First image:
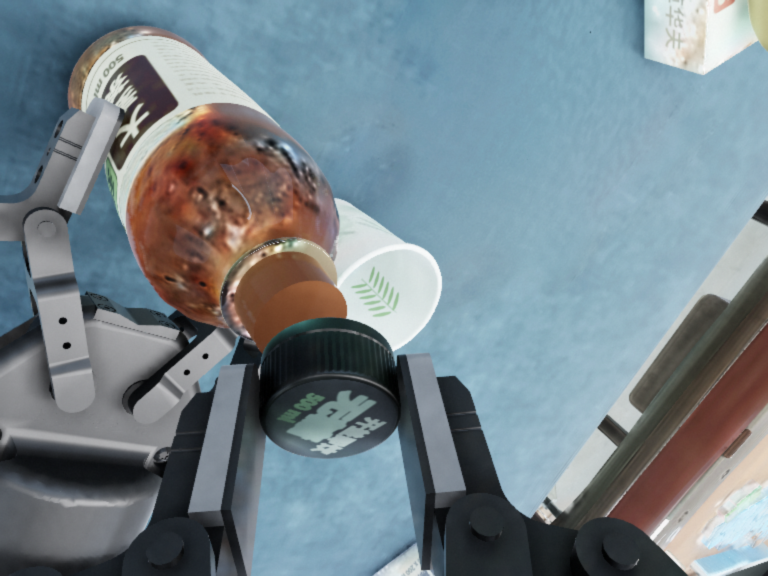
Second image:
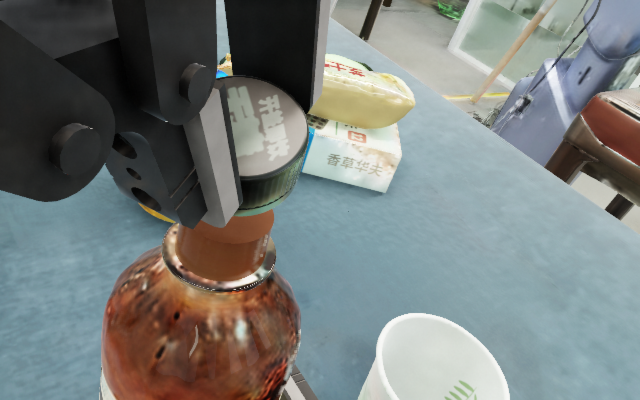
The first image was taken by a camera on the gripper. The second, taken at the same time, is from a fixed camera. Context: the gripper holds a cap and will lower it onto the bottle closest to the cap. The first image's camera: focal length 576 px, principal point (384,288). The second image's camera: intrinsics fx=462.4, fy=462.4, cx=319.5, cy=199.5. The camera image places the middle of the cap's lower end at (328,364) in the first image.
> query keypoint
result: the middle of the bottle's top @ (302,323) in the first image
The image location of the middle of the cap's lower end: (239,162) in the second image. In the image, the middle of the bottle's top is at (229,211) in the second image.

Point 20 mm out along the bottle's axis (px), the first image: (333,373)
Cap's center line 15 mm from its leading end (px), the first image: (329,417)
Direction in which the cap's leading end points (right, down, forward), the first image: [-0.09, -0.66, 0.75]
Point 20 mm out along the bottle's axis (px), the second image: (240,151)
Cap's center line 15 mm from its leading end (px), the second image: (241,126)
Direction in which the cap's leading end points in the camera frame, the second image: [-0.18, 0.48, 0.86]
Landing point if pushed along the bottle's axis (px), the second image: (230,211)
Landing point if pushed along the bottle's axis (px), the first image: (302,324)
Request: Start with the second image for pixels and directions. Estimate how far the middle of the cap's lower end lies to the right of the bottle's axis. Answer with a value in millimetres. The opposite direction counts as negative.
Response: 0
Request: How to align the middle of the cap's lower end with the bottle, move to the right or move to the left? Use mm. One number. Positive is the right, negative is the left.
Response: 0
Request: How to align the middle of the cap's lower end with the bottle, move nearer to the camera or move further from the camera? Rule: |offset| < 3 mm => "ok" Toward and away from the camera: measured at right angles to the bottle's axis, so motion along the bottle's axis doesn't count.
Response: ok
